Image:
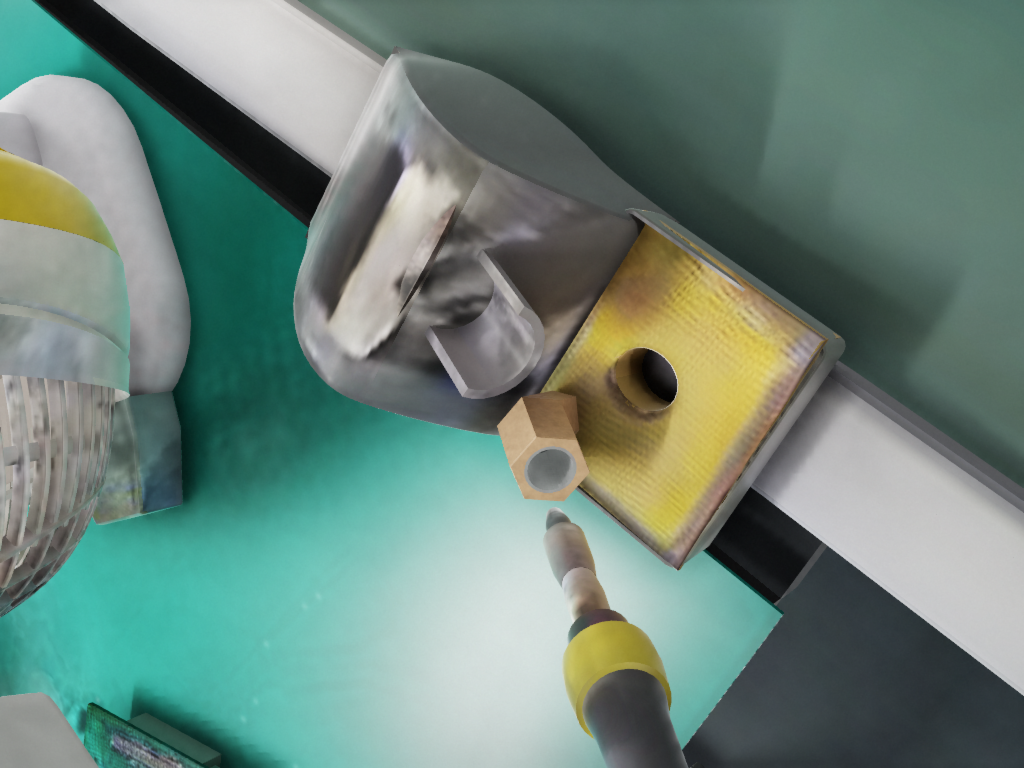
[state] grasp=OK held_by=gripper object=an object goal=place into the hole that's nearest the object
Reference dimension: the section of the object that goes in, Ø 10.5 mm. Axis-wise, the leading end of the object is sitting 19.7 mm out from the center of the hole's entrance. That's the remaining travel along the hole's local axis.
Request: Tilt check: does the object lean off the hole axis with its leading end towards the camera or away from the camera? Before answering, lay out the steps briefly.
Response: If it were straight, the object would be seen about 33° from end-on
It's seen about 28° from end-on
Its rear end leans 33 - 28 = 5° towards the camera, so its leading end points away from the camera
Answer: away

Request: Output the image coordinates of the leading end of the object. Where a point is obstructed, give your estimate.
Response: [553, 511]

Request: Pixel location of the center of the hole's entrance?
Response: [550, 469]

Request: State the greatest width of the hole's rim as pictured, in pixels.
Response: 47 px

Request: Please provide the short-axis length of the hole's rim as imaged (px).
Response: 40 px

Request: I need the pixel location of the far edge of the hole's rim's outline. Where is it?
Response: [557, 488]

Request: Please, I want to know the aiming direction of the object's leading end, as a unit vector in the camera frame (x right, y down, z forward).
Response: [-0.13, -0.35, 0.93]

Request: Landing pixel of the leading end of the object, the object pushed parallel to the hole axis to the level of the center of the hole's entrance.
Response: [539, 473]
